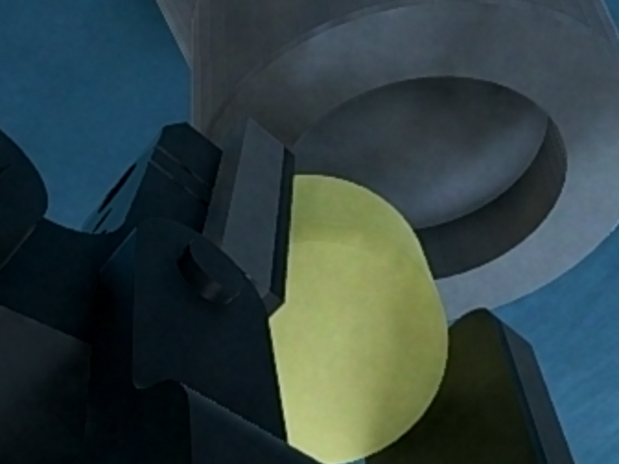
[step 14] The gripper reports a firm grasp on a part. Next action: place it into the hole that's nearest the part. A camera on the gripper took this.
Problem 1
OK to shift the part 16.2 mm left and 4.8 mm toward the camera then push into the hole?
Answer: Not yet. That move goes the wrong way. Tilt the part's back end 2° left and 27° away from the camera, pivoting on its leading end. Shift the part 16.2 mm right and 4.8 mm toward the camera. Then guide it straight in.

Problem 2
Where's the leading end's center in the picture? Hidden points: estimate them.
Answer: [304, 292]

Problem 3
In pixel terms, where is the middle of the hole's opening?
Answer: [420, 190]

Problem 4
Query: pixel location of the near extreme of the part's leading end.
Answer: [281, 176]

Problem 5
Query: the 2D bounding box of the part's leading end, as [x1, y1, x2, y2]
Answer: [181, 174, 427, 400]

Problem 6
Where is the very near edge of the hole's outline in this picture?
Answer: [410, 78]

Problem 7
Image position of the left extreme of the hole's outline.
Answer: [277, 213]

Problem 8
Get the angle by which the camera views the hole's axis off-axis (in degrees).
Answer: 46°

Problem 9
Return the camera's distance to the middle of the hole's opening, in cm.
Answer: 13.3 cm

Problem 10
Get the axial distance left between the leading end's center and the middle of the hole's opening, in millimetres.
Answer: 9.8 mm

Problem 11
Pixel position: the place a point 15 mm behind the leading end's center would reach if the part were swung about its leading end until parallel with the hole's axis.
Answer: [314, 392]

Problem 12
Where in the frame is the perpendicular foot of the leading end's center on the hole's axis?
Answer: [432, 248]

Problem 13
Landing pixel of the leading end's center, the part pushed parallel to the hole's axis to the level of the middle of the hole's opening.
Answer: [299, 235]

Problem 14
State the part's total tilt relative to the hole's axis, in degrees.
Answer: 27°
